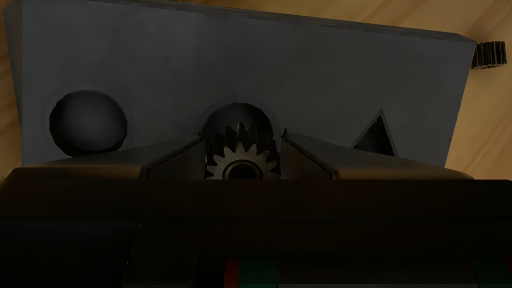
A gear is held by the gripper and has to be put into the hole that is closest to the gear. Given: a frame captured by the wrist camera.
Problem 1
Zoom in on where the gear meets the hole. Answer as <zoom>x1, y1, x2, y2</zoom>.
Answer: <zoom>160, 90, 300, 230</zoom>
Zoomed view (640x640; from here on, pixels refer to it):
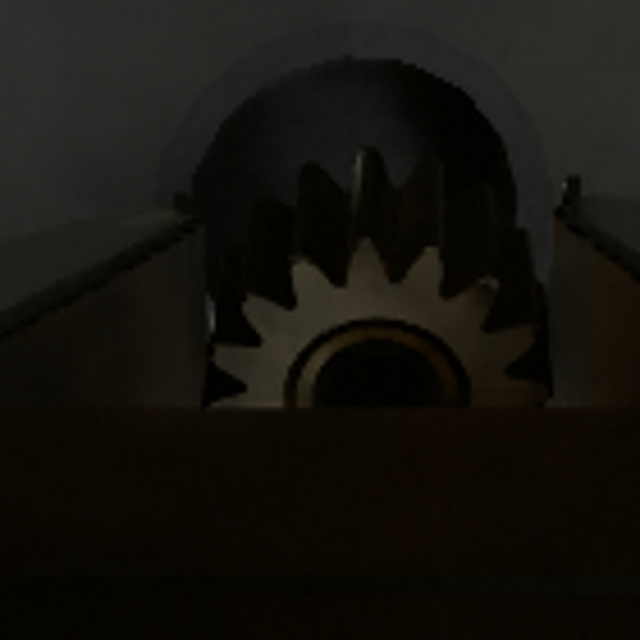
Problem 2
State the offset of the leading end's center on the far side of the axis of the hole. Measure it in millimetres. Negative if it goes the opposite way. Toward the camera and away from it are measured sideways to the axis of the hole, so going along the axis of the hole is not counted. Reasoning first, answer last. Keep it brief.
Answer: Leading end at [381, 296], hole at [354, 216]
Gap along the axis ≈ 13.3 mm
Pushed straight in, it lands at [354, 216]
Its miss has a component of 0.2 px away from the camera
Scale that way ≈ 15.19 px/mm
Offset = 0.2 / 15.19 = 0.0 mm
Answer: 0.0
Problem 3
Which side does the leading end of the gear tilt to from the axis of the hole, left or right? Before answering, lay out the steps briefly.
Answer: Leading end at [381, 296]
10 mm back along its center line: [378, 377]
If it were straight, that would be at [404, 366]
The difference has a component of 28.5 px left
At about 18.74 px/mm, that's 28.5 / 18.74 = 1.5 mm
Its back end leans asin(1.5 / 10) = 9° that way, so its leading end points right
Answer: Right
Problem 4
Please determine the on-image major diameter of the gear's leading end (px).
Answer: 324 px
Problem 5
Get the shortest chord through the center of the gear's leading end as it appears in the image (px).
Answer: 290 px
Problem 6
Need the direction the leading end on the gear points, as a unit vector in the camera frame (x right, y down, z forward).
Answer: [0.00, -0.41, 0.91]
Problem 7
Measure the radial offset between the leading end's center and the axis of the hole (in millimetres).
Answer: 0.0 mm
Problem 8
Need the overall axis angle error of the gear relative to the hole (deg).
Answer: 9°
